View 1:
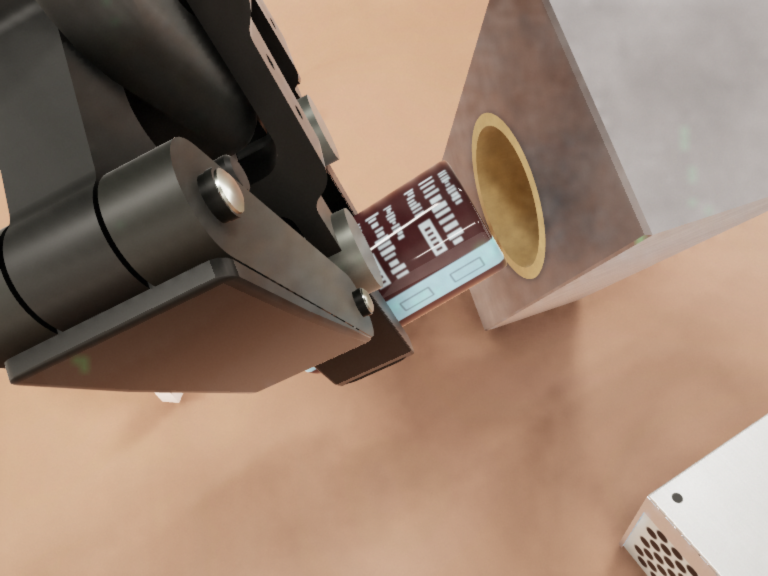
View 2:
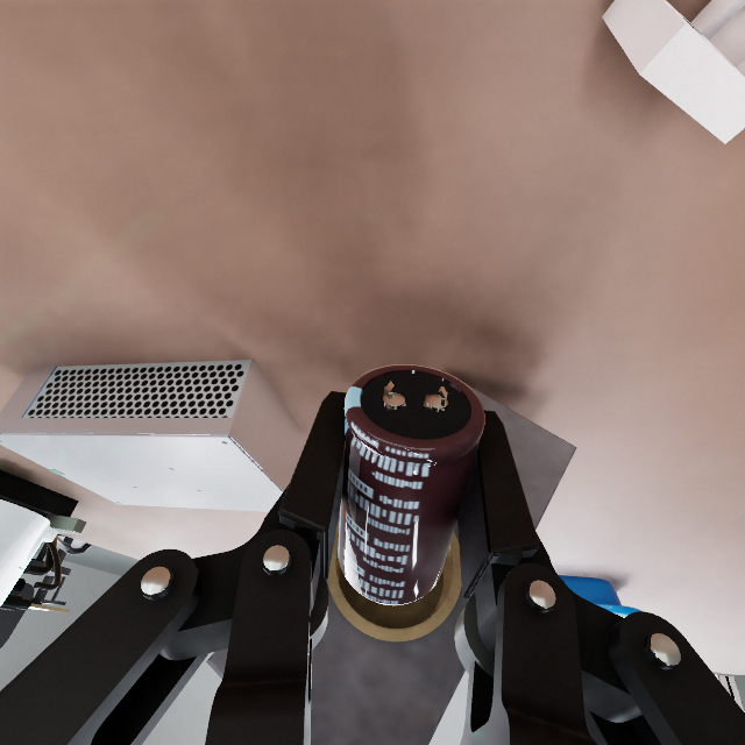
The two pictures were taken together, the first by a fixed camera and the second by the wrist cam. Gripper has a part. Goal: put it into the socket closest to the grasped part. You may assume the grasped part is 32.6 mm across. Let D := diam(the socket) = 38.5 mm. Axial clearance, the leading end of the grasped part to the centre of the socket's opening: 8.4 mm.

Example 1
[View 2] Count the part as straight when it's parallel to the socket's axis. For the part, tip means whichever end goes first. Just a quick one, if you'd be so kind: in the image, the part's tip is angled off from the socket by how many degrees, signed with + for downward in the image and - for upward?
+21°
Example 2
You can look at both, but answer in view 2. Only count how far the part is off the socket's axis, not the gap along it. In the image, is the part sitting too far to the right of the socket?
No
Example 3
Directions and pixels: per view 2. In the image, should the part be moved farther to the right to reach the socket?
Yes
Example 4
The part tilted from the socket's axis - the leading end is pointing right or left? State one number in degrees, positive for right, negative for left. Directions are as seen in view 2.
-3
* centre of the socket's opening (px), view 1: (504, 198)
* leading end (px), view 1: (477, 211)
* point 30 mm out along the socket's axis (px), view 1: (397, 232)
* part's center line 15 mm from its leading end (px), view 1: (428, 241)
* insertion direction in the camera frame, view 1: [0.95, -0.31, 0.08]
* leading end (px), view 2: (390, 554)
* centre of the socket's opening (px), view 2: (394, 560)
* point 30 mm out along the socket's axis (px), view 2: (400, 536)
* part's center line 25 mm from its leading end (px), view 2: (398, 501)
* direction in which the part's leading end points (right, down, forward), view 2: [-0.07, 0.83, 0.56]
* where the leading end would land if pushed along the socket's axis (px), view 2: (388, 560)
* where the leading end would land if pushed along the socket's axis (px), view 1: (507, 202)
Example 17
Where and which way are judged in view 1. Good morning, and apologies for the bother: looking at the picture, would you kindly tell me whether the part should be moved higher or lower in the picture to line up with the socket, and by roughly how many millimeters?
Higher, by 1.2 mm
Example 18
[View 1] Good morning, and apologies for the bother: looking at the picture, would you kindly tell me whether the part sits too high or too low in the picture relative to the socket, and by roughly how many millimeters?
Too low, by 1.2 mm
